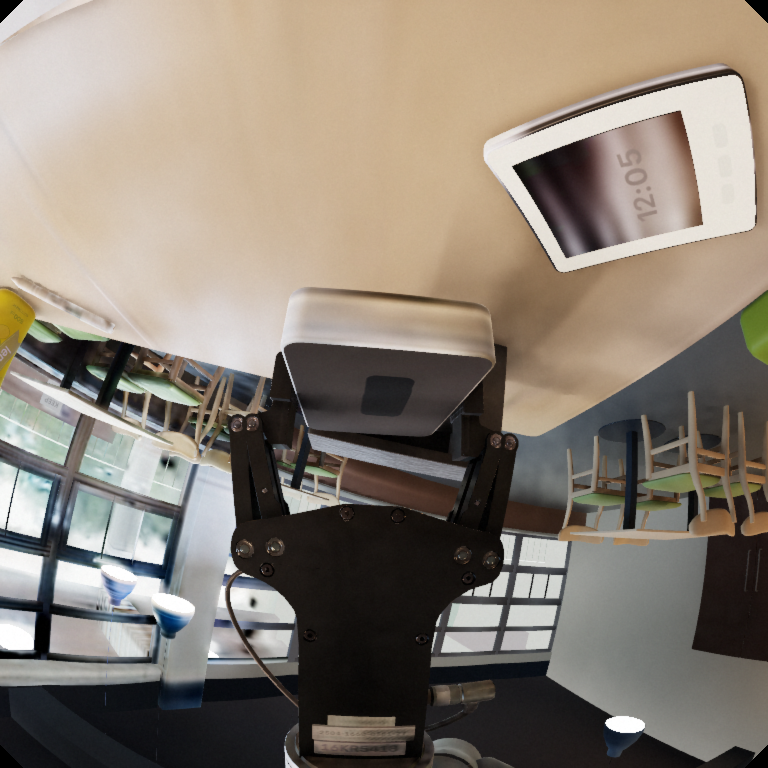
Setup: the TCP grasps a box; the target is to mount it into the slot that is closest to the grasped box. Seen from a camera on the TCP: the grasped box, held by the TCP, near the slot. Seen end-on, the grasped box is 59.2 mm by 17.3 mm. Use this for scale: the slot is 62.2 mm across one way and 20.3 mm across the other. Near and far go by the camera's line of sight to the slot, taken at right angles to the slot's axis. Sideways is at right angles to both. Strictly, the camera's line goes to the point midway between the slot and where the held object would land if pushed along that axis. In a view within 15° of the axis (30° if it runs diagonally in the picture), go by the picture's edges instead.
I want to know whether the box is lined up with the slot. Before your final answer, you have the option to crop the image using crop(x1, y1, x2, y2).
crop(240, 240, 550, 550)
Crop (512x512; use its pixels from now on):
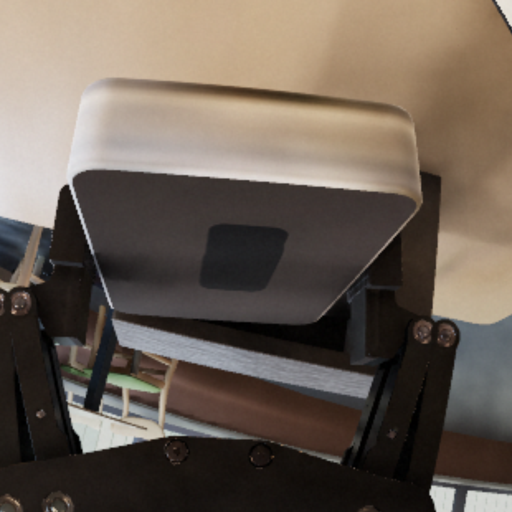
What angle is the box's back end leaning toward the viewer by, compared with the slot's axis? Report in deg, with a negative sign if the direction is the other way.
0
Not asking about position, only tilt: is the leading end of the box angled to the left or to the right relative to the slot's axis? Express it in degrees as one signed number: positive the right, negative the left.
2
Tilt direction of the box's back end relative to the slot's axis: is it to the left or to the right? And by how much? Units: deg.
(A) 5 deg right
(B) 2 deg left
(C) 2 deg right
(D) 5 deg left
B
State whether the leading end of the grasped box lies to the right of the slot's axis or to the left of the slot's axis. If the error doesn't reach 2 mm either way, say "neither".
left
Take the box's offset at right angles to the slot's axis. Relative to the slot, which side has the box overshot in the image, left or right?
Left
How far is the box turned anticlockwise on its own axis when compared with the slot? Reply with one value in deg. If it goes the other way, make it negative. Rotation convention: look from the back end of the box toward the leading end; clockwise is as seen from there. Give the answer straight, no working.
9
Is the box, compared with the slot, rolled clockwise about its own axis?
no
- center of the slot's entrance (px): (279, 305)
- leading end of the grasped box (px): (215, 292)
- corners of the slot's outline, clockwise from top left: (185, 250), (379, 295), (371, 358), (170, 314)
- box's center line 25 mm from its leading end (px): (221, 263)
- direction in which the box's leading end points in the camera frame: [-0.11, 0.37, 0.92]
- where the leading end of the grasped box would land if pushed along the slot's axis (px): (214, 294)
